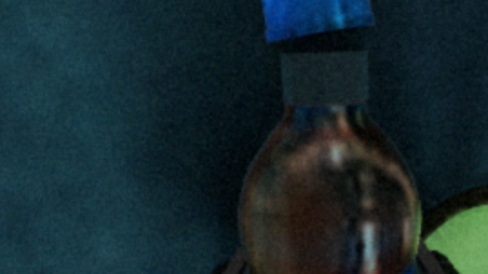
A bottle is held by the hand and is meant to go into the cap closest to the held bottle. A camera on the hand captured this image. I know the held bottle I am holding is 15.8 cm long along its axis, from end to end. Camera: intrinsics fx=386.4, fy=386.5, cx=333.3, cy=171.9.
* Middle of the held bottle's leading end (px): [324, 52]
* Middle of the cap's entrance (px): [321, 33]
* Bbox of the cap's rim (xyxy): [274, 25, 367, 41]
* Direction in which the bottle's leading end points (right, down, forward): [-0.03, -0.95, -0.30]
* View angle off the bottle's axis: 90 degrees
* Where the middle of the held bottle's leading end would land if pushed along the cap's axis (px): [321, 33]
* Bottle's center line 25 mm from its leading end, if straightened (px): [337, 134]
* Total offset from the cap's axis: 0.4 mm
